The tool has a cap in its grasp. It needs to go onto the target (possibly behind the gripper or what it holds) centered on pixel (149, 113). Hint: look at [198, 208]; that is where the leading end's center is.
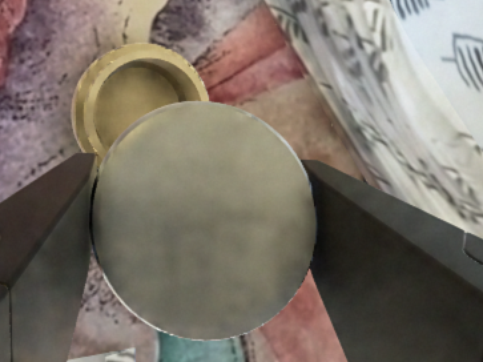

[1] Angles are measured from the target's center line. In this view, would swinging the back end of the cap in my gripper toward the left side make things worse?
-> Yes

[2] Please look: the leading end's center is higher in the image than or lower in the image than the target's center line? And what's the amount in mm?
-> 15.7 mm lower

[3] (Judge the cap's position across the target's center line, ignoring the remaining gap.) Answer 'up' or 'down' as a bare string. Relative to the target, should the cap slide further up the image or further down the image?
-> up

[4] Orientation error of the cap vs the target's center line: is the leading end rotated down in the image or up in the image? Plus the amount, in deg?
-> 0 degrees
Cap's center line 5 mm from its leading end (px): [201, 214]
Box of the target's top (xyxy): [85, 50, 210, 179]
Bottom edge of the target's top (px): [149, 180]
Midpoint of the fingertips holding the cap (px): [186, 182]
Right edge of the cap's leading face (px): [305, 209]
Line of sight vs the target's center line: 12 degrees
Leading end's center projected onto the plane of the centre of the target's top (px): [151, 175]
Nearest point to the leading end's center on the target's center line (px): [194, 122]
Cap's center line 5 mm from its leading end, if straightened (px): [206, 214]
